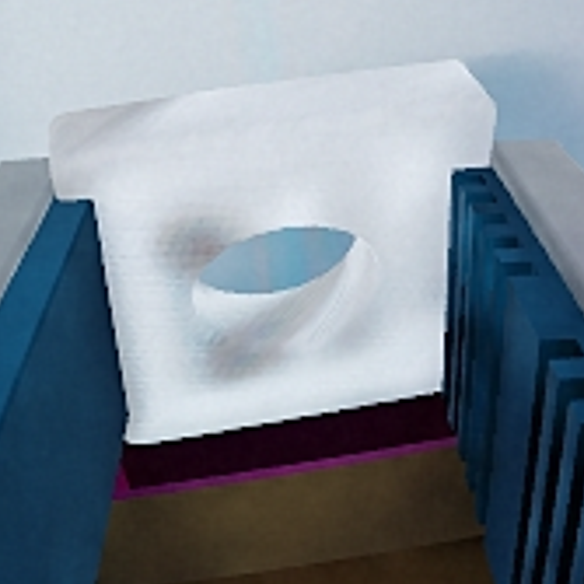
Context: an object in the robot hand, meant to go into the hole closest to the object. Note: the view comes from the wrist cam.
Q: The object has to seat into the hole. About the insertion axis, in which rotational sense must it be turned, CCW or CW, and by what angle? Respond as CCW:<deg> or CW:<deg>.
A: CW:9.2

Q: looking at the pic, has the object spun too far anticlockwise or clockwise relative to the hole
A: anticlockwise

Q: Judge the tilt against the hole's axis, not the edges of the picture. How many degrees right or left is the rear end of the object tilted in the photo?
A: 7.4° right.

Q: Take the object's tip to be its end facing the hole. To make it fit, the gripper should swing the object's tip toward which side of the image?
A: Right

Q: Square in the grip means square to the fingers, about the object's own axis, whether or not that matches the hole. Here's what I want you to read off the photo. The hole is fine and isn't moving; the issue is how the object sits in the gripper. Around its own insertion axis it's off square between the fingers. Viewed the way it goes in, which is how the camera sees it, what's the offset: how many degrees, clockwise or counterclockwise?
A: 11.0 degrees counterclockwise

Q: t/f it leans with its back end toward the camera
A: true

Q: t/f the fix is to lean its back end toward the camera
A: false
